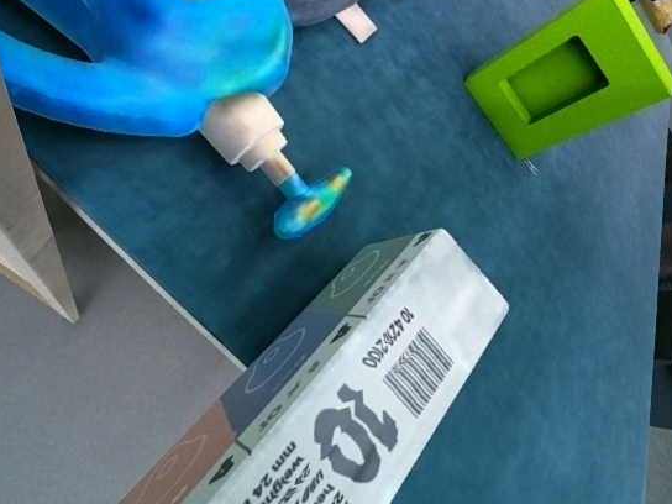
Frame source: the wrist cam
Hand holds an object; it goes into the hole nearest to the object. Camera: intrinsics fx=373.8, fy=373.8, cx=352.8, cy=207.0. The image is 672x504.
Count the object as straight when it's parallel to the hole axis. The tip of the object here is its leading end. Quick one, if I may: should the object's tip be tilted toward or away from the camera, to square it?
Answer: Away

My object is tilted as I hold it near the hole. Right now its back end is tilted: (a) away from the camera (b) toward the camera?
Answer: a

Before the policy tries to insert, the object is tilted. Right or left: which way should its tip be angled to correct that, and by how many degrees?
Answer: Left, 6.9 degrees

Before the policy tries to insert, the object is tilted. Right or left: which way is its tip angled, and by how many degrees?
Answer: Right, 6.9 degrees

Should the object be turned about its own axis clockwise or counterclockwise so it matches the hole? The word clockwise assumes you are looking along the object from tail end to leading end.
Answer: clockwise

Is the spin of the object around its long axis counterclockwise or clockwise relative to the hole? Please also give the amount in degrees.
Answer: 2.2° counterclockwise
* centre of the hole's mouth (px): [550, 84]
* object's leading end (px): [430, 270]
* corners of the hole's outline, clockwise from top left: [497, 83], [578, 32], [611, 85], [526, 126]
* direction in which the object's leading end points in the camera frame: [0.64, -0.61, 0.46]
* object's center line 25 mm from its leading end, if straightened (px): [408, 306]
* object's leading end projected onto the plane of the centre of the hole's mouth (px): [543, 80]
